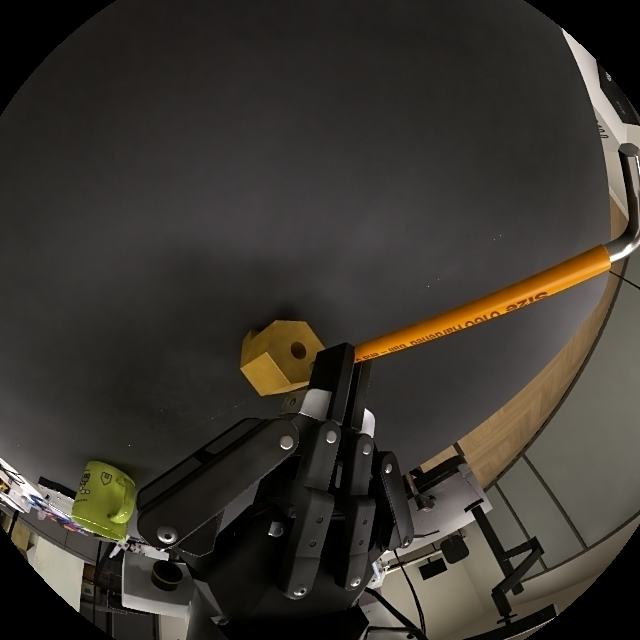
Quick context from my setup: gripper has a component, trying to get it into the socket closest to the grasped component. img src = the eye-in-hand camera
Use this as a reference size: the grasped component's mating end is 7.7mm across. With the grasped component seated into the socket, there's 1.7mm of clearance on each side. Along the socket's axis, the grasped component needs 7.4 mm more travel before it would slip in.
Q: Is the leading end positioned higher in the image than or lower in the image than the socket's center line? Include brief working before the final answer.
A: Leading end at (312, 367), socket at (298, 350)
Gap along the axis ≈ 7.4 mm
Pushed straight in, it lands at (304, 371)
Its miss has a component of 21.2 px down in the image
Scale that way ≈ 1.73 px/mm
Offset = 21.2 / 1.73 = 12.3 mm
Final answer: Lower
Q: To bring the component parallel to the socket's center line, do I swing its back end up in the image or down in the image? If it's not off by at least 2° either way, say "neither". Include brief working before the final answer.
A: Leading end at (312, 367)
50 mm back along its center line: (384, 344)
If it were straight, that would be at (384, 334)
The difference has a component of 8.7 px down in the image
At about 2.36 px/mm, that's 8.7 / 2.36 = 3.7 mm
Its back end leans asin(3.7 / 50) = 4° that way, so its leading end points up in the image
Final answer: Up
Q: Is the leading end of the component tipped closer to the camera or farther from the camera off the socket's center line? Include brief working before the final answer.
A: If it were straight, the component would be seen about 42° from end-on
It's seen about 38° from end-on
Its back end leans 42 - 38 = 4° closer to the camera, so its leading end points farther from the camera
Final answer: Farther
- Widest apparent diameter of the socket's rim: 19 px
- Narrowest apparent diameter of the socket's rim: 14 px
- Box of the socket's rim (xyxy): [290, 341, 306, 359]
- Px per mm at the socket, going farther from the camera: 1.3
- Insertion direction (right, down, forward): [-0.63, 0.40, 0.67]
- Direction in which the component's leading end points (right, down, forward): [-0.62, 0.32, 0.72]
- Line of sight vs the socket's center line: 41°
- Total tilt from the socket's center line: 6°
